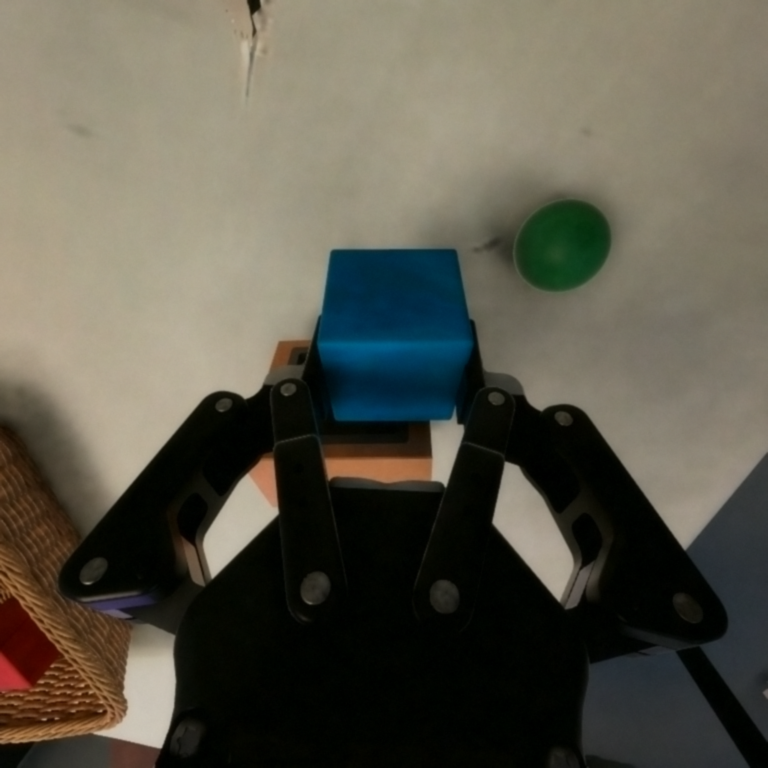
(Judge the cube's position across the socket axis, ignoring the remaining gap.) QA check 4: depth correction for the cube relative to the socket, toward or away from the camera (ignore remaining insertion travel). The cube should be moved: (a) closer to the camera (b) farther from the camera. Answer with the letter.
b
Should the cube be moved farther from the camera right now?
Yes
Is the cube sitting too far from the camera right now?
No
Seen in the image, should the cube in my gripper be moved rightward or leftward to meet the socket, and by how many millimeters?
Leftward, 24.2 mm
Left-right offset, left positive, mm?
-24.2 mm
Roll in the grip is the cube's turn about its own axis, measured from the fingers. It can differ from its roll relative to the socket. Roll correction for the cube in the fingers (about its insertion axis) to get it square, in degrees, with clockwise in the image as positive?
3.1°
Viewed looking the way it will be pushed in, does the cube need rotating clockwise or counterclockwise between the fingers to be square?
clockwise
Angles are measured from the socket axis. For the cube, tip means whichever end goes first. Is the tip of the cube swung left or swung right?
It's swung left.
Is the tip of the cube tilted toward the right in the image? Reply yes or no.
no
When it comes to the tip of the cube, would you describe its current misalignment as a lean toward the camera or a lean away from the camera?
Away
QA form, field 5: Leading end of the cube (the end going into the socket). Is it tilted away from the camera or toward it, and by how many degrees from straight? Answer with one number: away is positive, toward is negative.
7.2°
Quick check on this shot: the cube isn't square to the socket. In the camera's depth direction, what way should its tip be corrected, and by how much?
Toward the camera, 7.2°
